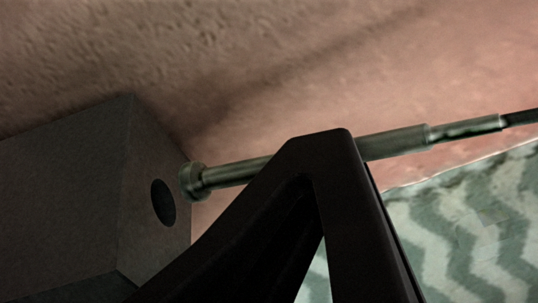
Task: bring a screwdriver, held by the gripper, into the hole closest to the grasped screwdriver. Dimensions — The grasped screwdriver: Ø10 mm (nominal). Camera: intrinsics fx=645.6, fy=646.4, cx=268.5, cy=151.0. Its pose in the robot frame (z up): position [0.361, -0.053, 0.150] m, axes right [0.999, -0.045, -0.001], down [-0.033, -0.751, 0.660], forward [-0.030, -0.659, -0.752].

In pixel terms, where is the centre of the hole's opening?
[163, 202]
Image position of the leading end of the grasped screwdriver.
[187, 183]
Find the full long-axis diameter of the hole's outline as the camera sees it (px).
51 px
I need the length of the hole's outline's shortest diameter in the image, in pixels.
22 px
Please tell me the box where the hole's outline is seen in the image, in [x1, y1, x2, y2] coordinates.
[150, 178, 176, 227]
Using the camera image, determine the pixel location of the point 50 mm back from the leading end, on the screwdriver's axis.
[383, 145]
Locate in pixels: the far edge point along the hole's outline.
[173, 199]
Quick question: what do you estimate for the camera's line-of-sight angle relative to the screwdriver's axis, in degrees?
57°
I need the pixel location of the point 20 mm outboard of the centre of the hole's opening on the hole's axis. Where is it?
[234, 180]
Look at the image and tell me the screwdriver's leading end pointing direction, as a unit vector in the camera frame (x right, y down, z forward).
[-0.88, 0.18, 0.43]
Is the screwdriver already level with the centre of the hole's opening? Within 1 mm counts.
no
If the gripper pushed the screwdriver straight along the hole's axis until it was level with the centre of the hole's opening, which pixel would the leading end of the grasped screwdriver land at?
[152, 194]
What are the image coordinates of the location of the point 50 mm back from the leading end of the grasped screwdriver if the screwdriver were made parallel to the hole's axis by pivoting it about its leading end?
[385, 120]
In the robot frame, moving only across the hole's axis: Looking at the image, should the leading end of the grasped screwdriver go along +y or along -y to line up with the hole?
-y
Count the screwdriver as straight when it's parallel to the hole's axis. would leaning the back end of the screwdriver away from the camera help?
yes
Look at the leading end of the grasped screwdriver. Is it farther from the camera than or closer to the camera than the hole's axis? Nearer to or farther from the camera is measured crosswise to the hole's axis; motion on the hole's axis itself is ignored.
closer
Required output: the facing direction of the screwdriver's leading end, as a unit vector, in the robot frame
[-0.90, -0.38, -0.20]
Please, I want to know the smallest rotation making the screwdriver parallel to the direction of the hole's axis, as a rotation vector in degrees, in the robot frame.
[-4, 11, -2]
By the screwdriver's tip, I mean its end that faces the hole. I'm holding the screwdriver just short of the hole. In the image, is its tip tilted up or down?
Up
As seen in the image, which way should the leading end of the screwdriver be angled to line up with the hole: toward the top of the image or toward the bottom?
bottom
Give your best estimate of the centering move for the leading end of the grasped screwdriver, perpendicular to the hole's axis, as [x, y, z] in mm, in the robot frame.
[1.9, -5.0, -2.0]
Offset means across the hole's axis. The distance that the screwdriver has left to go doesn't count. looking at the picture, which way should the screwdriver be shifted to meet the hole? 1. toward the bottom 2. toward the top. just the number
1
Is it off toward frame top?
Yes
